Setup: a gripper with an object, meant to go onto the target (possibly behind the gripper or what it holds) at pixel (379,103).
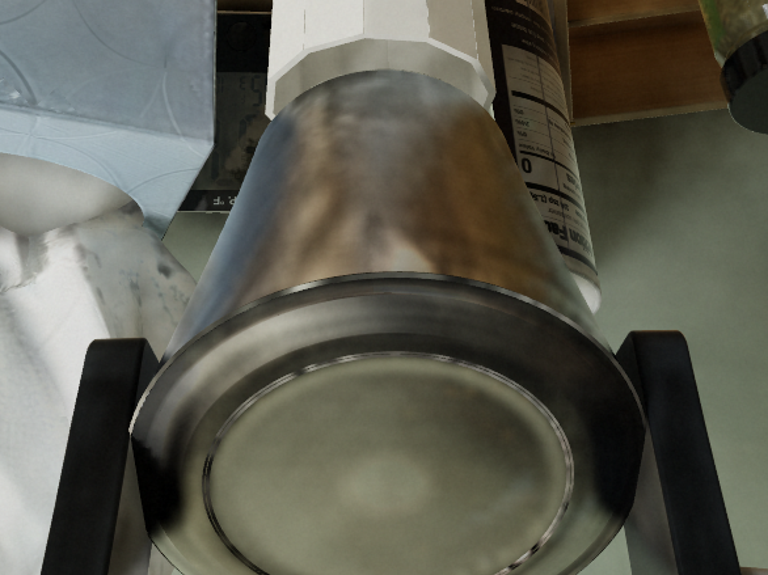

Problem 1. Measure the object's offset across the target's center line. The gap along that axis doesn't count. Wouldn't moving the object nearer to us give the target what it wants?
Yes
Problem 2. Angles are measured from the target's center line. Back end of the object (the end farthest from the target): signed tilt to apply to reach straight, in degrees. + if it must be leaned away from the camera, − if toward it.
25°
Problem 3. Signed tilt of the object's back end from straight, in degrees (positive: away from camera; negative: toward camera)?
-25°
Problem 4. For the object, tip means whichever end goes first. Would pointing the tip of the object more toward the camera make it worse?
No
